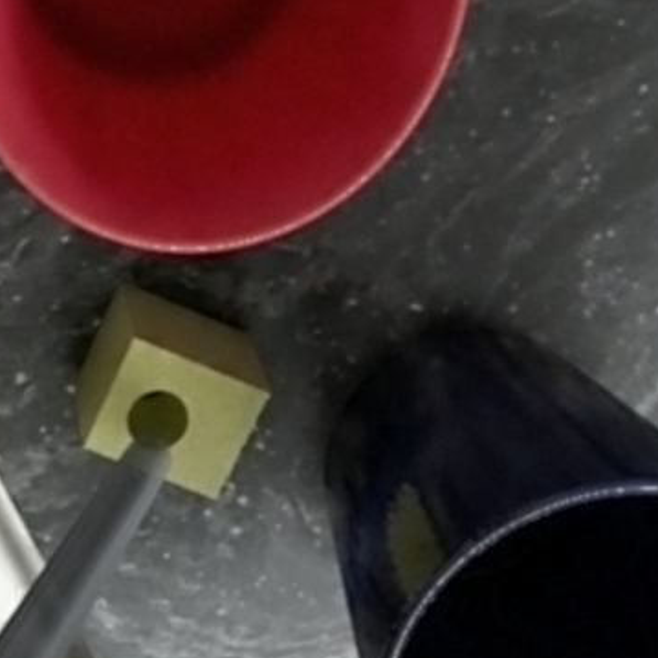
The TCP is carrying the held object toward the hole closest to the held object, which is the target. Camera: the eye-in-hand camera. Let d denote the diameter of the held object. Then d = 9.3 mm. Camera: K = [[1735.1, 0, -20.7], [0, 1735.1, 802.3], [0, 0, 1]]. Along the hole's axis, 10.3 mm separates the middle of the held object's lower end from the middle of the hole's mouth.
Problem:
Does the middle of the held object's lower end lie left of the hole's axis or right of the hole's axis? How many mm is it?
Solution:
Left, 3.5 mm
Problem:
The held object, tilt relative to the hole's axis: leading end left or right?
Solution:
Right
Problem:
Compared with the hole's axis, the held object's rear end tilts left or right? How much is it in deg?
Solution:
Left, 10.4°
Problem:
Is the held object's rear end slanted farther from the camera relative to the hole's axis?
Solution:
No
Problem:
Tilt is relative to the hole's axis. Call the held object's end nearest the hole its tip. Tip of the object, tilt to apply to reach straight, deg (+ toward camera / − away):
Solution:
11.1°
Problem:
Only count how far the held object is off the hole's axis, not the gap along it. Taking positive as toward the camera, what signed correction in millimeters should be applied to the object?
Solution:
+3.2 mm
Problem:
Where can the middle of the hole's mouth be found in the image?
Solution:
(157, 420)
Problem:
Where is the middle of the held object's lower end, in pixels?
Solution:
(147, 459)
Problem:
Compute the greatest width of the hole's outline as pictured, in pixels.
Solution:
63 px
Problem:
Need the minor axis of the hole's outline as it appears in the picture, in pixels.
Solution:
59 px
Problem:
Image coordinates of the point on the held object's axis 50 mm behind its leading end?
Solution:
(105, 527)
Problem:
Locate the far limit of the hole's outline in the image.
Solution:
(164, 449)
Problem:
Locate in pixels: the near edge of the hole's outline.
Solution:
(151, 391)
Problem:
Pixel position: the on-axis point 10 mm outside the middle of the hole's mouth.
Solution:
(162, 438)
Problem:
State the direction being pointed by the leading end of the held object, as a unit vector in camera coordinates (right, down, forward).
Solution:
[0.23, -0.40, 0.89]
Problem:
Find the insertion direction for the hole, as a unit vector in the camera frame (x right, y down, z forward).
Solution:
[0.00, -0.53, 0.84]
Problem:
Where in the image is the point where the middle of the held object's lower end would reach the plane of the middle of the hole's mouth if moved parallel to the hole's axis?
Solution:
(143, 440)
